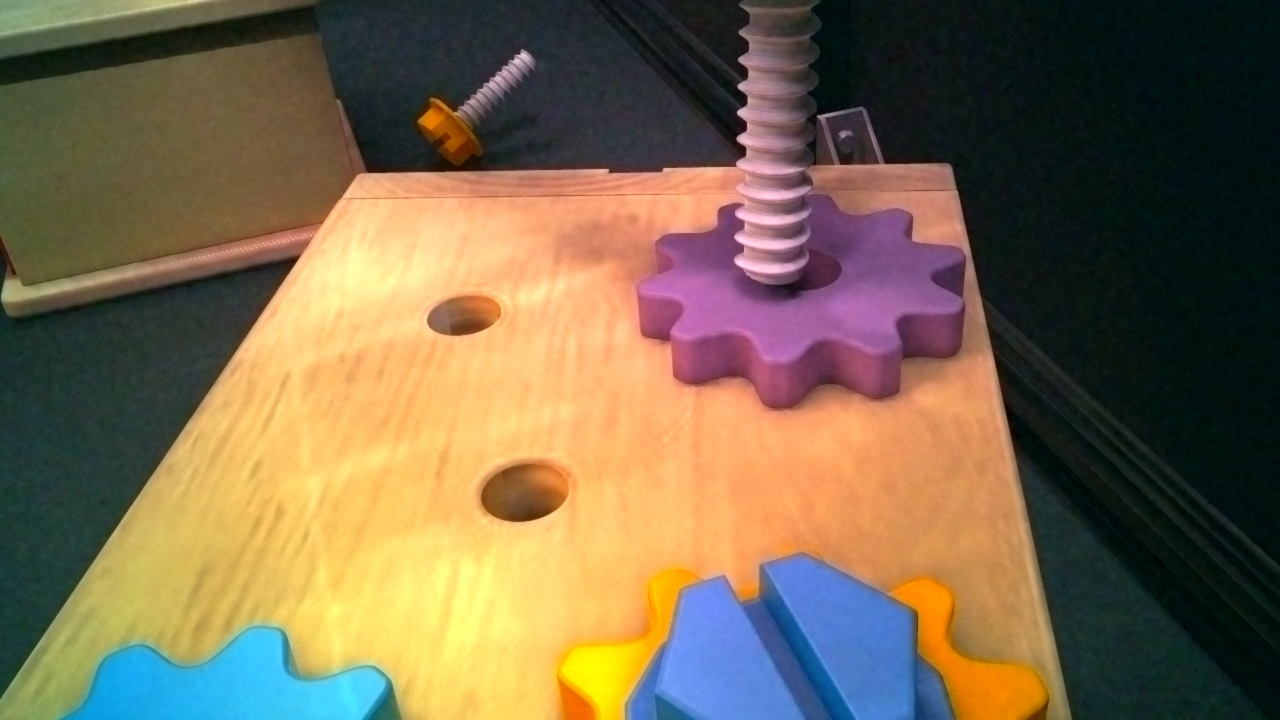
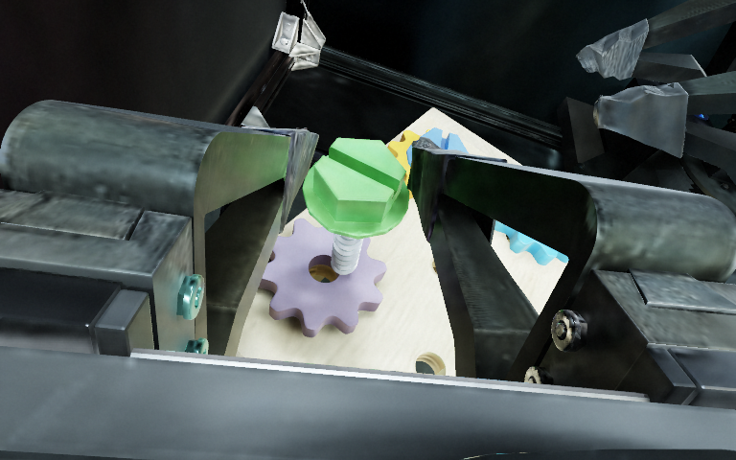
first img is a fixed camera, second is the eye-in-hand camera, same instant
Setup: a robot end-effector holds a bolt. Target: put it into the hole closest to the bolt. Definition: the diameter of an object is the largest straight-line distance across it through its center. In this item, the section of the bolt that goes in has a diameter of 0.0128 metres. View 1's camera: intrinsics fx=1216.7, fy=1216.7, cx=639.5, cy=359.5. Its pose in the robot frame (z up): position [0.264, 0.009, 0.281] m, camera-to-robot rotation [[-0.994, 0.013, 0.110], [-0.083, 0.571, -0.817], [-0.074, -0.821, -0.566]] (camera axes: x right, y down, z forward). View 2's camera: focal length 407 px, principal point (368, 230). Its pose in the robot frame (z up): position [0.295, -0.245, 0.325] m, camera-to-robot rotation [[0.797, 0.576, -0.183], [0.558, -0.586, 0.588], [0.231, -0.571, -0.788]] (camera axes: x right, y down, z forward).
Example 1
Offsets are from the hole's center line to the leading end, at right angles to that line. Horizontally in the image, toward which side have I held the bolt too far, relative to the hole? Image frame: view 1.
The left.

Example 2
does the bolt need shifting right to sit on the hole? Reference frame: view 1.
yes

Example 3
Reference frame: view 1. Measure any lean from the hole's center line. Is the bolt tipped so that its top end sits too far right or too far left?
right

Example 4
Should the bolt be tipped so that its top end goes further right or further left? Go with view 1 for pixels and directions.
left

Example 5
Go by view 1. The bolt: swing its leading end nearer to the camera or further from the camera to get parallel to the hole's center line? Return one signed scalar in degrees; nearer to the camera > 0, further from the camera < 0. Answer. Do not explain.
-6

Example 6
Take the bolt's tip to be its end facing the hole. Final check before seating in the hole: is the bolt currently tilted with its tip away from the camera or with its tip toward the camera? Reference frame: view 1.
It is tilted with its tip 6° toward the camera.

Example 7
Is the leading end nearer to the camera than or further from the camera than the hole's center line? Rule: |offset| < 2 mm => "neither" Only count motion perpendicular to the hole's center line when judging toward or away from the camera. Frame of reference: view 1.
Nearer

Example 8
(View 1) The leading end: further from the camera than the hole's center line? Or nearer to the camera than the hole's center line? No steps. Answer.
Nearer

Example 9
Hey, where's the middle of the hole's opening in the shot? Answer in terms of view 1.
(800, 269)

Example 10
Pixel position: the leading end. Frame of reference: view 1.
(768, 271)

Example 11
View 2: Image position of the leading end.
(343, 263)

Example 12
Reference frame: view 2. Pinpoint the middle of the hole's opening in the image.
(324, 268)

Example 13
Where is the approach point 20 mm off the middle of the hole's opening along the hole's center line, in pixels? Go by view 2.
(332, 241)

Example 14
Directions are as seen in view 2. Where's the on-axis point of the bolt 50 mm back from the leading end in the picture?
(357, 189)

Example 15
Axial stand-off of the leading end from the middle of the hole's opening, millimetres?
2.9 mm

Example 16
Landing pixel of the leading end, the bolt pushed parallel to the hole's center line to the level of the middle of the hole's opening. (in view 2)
(342, 267)

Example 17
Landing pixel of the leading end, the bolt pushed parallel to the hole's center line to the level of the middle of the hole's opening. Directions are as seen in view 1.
(768, 287)

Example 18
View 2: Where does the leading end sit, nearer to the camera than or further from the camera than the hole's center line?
Further

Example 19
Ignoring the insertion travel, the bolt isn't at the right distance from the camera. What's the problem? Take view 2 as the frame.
It's too far from the camera.
